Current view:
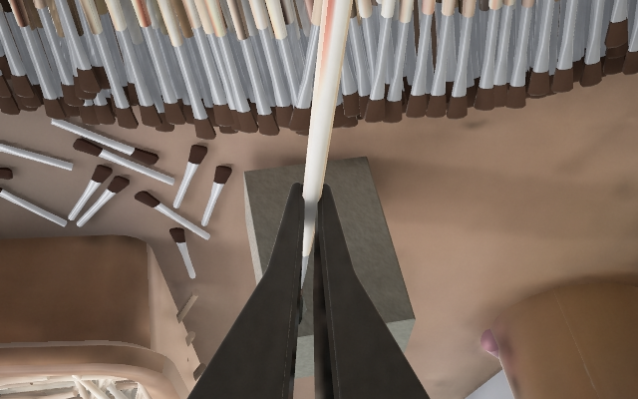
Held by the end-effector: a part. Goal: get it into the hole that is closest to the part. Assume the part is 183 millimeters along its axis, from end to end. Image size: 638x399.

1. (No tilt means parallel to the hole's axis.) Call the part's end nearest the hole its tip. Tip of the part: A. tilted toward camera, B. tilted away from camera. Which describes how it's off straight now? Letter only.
B
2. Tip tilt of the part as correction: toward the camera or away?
As correction, the tip should be tilted 13° toward the camera.
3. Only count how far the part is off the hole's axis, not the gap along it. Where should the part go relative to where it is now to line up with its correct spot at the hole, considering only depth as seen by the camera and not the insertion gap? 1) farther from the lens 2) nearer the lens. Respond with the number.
2
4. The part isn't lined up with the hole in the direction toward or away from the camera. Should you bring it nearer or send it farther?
Nearer
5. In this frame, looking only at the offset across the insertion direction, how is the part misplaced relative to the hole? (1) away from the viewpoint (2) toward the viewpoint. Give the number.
1
